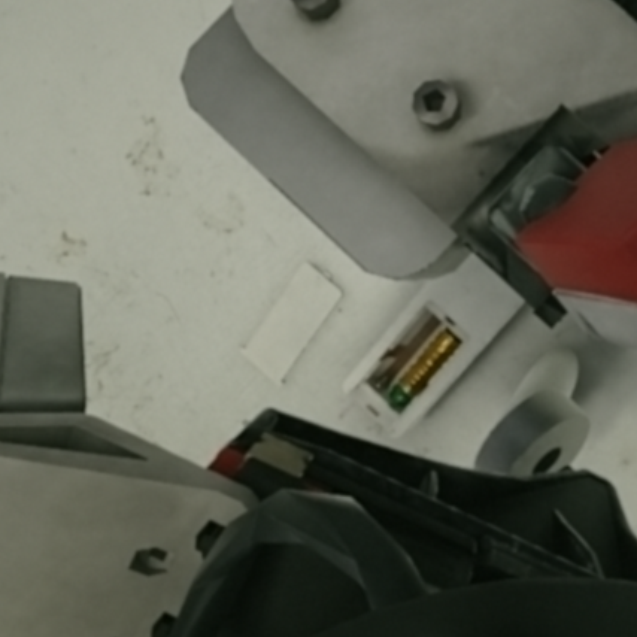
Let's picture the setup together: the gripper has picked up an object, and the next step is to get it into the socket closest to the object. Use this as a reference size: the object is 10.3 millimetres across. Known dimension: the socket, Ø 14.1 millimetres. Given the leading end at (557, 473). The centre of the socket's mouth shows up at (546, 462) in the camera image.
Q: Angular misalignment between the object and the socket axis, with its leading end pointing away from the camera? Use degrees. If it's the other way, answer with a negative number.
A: -1
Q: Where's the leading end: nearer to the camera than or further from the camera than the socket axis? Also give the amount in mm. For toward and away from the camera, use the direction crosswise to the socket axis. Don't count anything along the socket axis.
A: nearer, 9.0 mm
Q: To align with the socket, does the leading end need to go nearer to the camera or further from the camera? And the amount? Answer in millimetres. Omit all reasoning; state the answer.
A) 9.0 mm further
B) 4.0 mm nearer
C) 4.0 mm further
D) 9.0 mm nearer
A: A
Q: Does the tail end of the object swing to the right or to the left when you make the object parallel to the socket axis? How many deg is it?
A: left, 1 degree
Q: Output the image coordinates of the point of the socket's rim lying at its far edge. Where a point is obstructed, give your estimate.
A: (551, 467)
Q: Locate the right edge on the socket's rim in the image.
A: (560, 448)
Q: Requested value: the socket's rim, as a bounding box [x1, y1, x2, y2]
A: [531, 447, 561, 477]
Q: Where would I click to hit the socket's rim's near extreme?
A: (542, 457)
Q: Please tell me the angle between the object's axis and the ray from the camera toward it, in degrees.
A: 72 degrees
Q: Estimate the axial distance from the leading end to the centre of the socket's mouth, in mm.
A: 8.4 mm
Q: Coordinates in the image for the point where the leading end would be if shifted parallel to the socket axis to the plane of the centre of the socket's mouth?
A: (541, 455)
